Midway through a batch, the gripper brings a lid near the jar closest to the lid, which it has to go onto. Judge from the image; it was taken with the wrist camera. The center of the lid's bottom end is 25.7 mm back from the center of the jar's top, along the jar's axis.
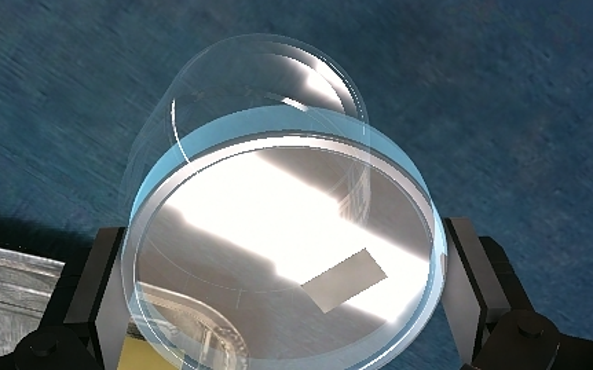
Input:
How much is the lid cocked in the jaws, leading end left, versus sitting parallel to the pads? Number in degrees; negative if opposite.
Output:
1.6
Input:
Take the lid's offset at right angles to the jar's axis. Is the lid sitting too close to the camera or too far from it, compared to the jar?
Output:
Too close
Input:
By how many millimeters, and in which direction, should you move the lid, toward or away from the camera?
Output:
15 mm away from the camera
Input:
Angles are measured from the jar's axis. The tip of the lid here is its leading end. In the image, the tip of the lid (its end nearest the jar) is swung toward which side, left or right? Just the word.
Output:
left
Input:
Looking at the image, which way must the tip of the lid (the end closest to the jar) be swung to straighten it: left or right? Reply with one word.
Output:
right
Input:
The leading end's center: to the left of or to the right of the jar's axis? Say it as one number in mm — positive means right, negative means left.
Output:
14
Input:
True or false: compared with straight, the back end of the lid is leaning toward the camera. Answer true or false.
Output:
true
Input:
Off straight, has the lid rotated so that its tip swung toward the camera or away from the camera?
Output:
Away from the camera
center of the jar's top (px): (241, 222)
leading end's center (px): (284, 245)
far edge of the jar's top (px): (223, 307)
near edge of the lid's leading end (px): (316, 107)
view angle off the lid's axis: 35.4°
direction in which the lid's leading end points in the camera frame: [-0.07, -0.45, 0.89]
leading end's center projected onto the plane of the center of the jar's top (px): (292, 194)
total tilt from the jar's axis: 9.3°
